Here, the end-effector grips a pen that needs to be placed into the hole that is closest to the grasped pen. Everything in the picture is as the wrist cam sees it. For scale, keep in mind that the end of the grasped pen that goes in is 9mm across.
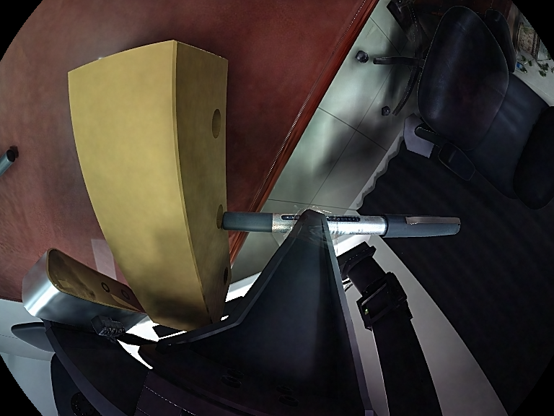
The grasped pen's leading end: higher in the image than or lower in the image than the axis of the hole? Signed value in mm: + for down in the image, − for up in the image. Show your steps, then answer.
Leading end at (223, 220), hole at (219, 216)
Gap along the axis ≈ 1.1 mm
Pushed straight in, it lands at (221, 220)
Its miss has a component of 3.7 px down in the image
Scale that way ≈ 2.21 px/mm
Offset = 3.7 / 2.21 = 1.7 mm
Final answer: 1.7
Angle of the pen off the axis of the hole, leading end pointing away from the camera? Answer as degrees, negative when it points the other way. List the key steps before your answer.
If it were straight, the pen would be seen about 77° from end-on
It's seen about 78° from end-on
Its rear end leans 78 - 77 = 1° away from the camera, so its leading end points toward the camera
Final answer: -1
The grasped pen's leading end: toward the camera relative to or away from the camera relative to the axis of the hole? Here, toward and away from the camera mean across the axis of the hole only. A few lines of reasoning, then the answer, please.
Leading end at (223, 220), hole at (219, 216)
Gap along the axis ≈ 1.1 mm
Pushed straight in, it lands at (221, 220)
Its miss has a component of 1.9 px away from the camera
Scale that way ≈ 0.53 px/mm
Offset = 1.9 / 0.53 = 3.6 mm
Final answer: away
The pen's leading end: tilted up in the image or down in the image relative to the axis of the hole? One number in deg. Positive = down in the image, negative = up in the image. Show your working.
Leading end at (223, 220)
50 mm back along its center line: (331, 224)
If it were straight, that would be at (331, 230)
The difference has a component of 6.2 px up in the image
At about 2.14 px/mm, that's 6.2 / 2.14 = 2.9 mm
Its rear end leans asin(2.9 / 50) = 3° that way, so its leading end points down in the image
Final answer: 3
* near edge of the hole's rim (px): (216, 216)
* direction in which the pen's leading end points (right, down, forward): [-1.00, -0.04, -0.04]
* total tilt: 4°
